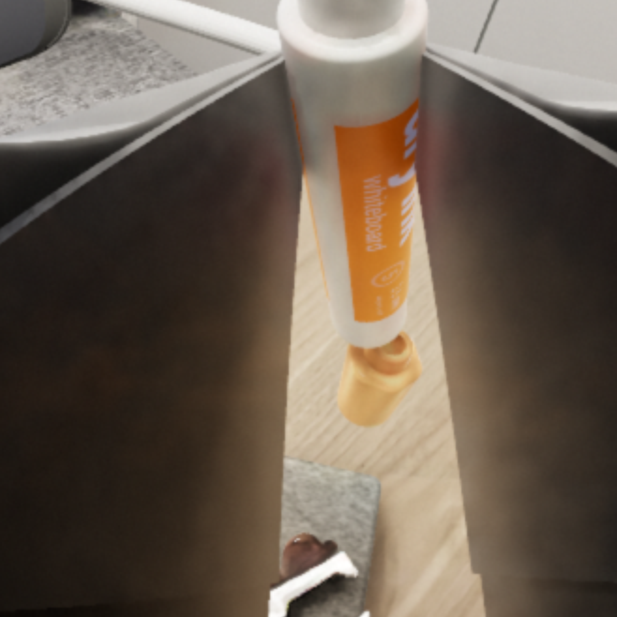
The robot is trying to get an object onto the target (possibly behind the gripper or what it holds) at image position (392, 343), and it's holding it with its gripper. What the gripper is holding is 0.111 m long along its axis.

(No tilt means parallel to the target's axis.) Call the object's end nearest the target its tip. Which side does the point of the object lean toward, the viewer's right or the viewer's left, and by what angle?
The viewer's right, 8°
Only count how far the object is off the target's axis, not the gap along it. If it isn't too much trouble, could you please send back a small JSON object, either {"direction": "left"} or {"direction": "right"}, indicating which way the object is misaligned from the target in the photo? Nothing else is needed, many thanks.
{"direction": "left"}
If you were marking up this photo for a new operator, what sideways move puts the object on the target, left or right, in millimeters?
Right, 8.0 mm
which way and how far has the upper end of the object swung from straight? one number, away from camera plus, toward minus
-20°
